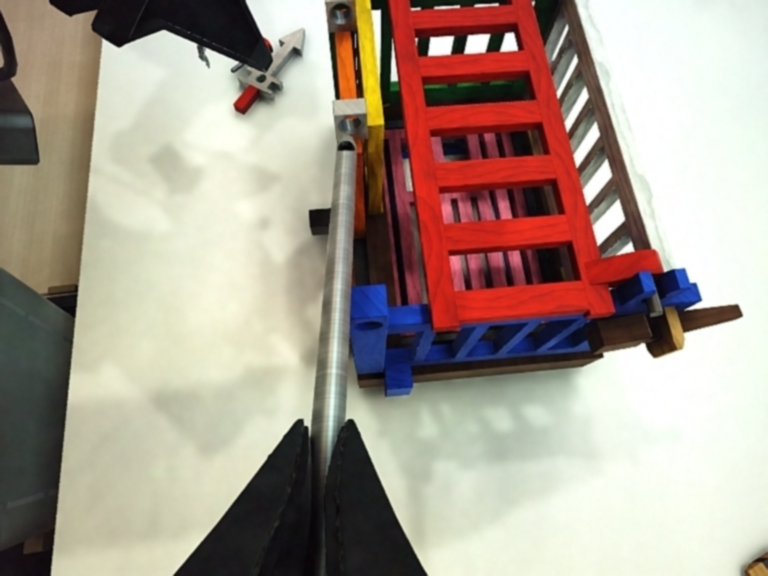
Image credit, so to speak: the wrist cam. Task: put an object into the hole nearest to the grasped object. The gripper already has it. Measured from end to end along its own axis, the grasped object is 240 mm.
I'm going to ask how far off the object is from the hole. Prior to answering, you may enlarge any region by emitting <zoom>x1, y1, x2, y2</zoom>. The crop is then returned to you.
<zoom>210, 30, 410, 230</zoom>
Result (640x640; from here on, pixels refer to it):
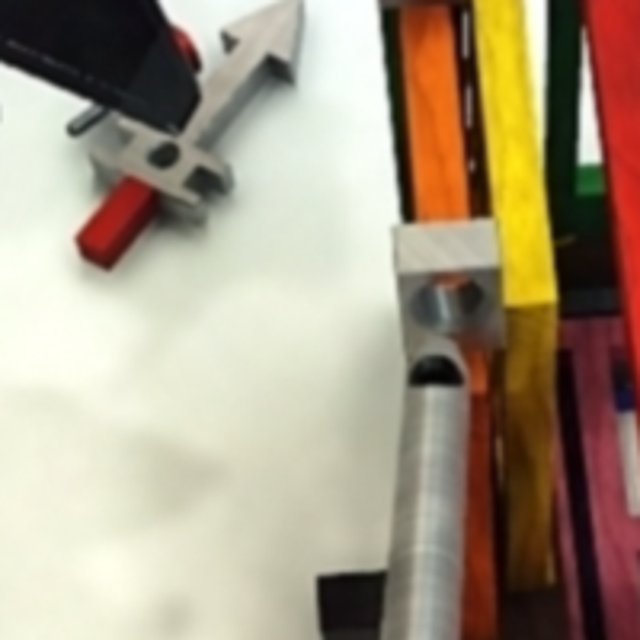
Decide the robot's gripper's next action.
Swing the object's back end 4.7° right and 20.2° away from the camera, pivoting on its leading end. Move the object 2.0 mm right and 11.6 mm away from the camera. Then push it straight in.
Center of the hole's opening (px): (451, 304)
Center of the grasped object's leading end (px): (439, 351)
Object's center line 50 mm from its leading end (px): (421, 627)
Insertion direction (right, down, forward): [-0.09, -0.94, 0.34]
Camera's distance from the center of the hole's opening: 21.7 cm
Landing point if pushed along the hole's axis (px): (431, 245)
